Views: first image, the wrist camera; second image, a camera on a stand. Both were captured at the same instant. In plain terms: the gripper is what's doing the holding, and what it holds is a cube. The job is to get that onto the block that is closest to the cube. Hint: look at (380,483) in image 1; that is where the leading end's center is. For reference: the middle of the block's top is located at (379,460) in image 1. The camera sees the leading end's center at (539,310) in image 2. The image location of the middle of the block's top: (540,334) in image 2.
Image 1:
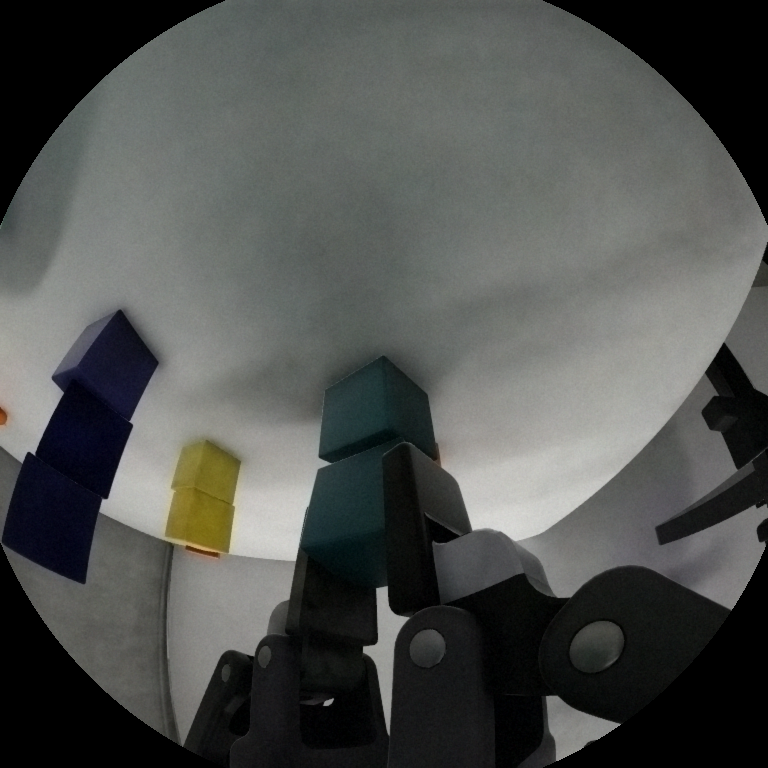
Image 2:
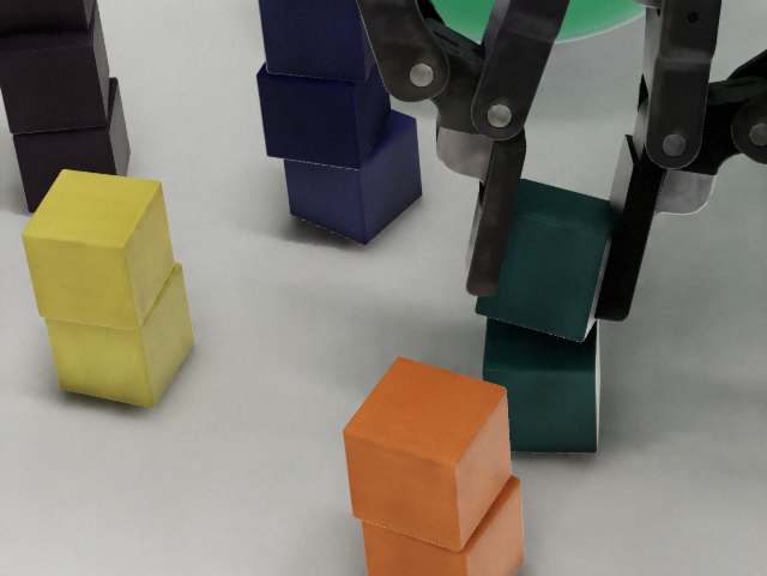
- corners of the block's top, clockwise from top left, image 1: (316,458), (388,427), (439,460), (373,482)
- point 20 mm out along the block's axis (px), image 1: (382,528)
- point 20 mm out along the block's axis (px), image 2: (538,267)
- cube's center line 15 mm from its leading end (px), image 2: (553,249)
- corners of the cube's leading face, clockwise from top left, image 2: (498,278), (604,307), (582,344), (473,314)
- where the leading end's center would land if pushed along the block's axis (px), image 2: (540,334)
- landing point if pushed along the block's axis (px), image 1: (379,460)
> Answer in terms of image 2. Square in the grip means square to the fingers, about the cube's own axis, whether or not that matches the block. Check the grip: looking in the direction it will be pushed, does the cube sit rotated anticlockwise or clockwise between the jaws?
It sits rotated clockwise between the jaws.
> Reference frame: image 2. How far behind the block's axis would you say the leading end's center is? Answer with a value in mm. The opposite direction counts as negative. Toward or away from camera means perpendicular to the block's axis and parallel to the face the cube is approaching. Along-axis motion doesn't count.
0.0
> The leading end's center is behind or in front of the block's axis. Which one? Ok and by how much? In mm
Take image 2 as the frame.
0.0 mm
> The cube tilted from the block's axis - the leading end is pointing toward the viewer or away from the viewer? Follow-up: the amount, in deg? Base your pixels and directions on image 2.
19° toward
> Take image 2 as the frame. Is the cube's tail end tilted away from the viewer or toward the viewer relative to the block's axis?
away
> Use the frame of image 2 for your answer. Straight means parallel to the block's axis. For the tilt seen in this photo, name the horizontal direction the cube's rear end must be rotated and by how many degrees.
Left, 14°
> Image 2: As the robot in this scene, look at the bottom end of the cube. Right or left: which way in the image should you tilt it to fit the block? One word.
right
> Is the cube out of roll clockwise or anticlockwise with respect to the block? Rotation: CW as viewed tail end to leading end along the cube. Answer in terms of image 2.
clockwise
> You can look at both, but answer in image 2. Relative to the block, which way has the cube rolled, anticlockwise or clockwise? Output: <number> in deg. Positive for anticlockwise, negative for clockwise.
-11
